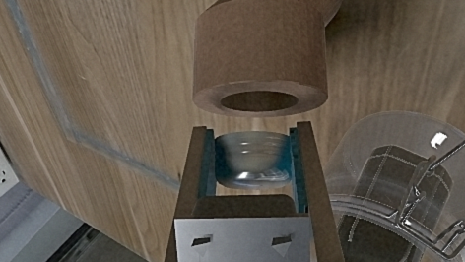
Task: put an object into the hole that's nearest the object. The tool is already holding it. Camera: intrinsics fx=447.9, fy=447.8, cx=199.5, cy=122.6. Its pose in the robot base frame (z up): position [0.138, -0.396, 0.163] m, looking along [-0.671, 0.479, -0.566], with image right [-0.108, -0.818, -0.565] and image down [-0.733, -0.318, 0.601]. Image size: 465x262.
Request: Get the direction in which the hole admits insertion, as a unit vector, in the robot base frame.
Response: [0.56, 0.40, -0.72]

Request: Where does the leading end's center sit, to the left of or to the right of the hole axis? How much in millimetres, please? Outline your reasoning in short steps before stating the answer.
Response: Leading end at (252, 140), hole at (258, 102)
Gap along the axis ≈ 18.3 mm
Pushed straight in, it lands at (252, 100)
Its miss has a component of 6.6 px to the left
Scale that way ≈ 2.23 px/mm
Offset = 6.6 / 2.23 = 3.0 mm
Final answer: Left, 3.0 mm

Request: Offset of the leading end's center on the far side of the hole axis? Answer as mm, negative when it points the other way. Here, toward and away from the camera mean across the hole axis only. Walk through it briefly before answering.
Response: Leading end at (252, 140), hole at (258, 102)
Gap along the axis ≈ 18.3 mm
Pushed straight in, it lands at (252, 100)
Its miss has a component of 2.1 px nearer to the camera
Scale that way ≈ 0.6 px/mm
Offset = 2.1 / 0.6 = 3.5 mm
Final answer: -3.5

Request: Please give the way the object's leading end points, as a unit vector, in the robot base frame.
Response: [0.53, 0.42, -0.73]

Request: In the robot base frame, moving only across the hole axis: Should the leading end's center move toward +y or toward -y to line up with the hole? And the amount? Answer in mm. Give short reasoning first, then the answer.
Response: Move to the right ≈ 3.0 mm, along [-0.02, -0.87, -0.50]
Move further from the camera ≈ 3.6 mm, along [-0.83, 0.29, -0.48]
y: 3.0 × -0.87 + 3.6 × 0.29 = -1.6 mm
Final answer: -y, 1.6 mm

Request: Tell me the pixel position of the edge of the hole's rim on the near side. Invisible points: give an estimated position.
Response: (259, 90)

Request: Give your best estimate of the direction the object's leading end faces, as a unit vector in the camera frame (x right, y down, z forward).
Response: [0.01, -0.97, 0.26]

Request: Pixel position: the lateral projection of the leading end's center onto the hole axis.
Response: (259, 141)
